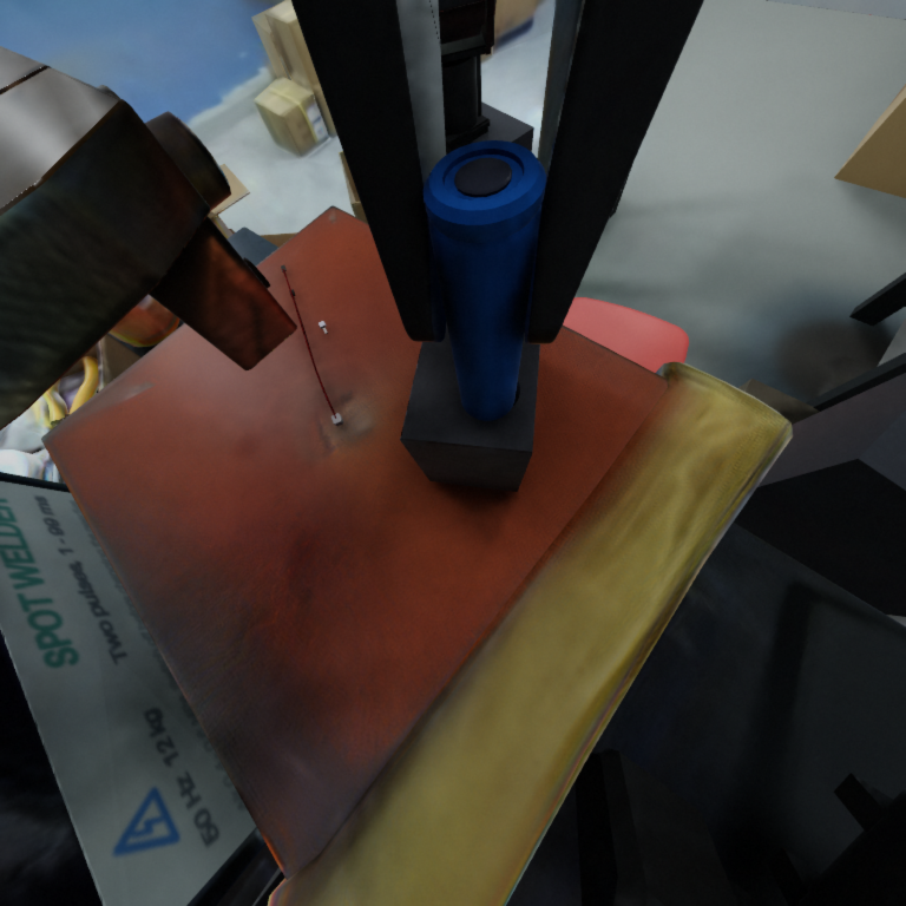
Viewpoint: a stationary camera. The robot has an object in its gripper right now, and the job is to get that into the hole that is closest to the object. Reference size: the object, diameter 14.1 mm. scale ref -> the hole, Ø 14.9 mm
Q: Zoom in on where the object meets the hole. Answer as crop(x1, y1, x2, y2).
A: crop(390, 210, 670, 490)
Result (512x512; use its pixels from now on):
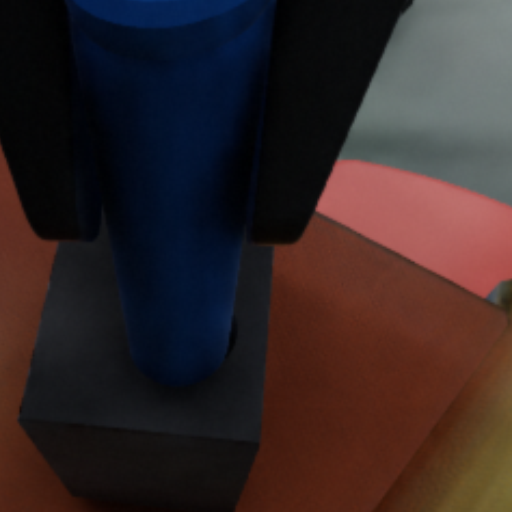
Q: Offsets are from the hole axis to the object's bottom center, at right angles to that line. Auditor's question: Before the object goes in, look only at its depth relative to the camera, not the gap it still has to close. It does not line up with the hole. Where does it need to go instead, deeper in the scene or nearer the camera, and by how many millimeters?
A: Deeper in the scene, 2.7 mm
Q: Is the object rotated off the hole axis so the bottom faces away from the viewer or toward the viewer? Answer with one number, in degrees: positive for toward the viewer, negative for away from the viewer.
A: 0
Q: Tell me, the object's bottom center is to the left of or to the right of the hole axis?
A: left
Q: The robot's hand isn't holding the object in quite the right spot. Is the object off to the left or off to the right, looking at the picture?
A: It's off to the left.
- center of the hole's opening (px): (186, 329)
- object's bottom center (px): (178, 345)
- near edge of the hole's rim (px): (186, 375)
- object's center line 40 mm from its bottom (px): (172, 86)
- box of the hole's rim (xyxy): [135, 286, 237, 374]
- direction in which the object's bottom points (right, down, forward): [0.12, 0.34, 0.93]
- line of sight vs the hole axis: 32 deg
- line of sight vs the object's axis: 30 deg
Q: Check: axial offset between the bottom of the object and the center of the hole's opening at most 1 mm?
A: yes
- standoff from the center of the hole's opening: 0.2 mm
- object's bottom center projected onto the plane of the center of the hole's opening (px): (178, 345)
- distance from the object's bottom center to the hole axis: 2.9 mm
